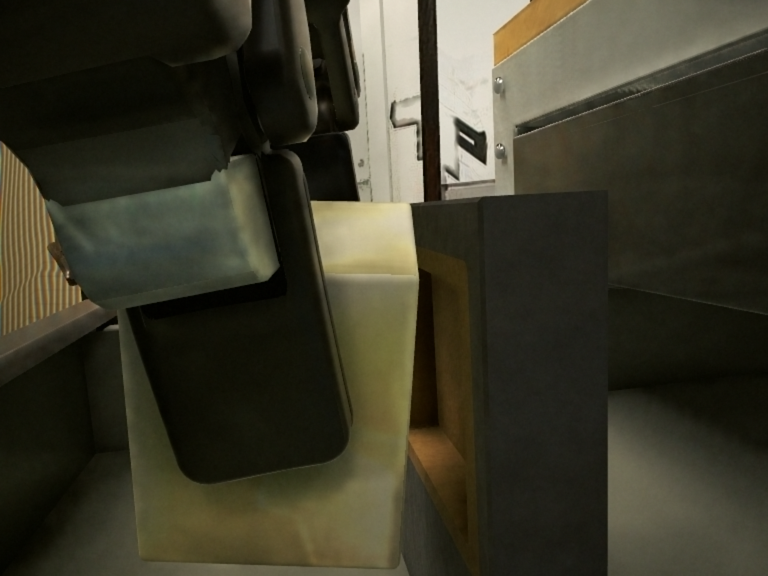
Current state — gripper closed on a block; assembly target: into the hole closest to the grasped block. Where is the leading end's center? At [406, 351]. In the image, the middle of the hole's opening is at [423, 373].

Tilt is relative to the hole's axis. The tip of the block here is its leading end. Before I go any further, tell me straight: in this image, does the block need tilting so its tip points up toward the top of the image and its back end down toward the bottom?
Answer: Yes
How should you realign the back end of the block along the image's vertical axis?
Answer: Tilt it down
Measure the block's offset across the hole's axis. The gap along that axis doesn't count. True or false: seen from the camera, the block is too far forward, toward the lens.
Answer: True
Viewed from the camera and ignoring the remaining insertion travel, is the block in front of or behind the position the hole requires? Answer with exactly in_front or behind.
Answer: in_front
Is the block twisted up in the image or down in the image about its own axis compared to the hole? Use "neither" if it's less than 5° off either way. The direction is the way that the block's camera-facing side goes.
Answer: down
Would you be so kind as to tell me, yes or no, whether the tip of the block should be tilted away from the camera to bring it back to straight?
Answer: Yes
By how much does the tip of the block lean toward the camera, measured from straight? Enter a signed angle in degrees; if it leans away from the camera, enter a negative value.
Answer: 9.3°
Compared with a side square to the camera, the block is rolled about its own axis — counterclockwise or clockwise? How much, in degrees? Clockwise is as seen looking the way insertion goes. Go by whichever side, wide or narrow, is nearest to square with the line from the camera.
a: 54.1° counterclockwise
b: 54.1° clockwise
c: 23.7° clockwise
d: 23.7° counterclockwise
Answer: c
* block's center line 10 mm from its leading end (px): [351, 348]
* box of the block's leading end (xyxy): [399, 202, 420, 573]
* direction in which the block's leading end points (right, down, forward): [1.00, 0.05, -0.01]
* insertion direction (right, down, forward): [0.98, -0.08, 0.17]
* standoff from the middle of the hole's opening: 9 mm
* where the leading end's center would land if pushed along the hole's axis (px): [452, 347]
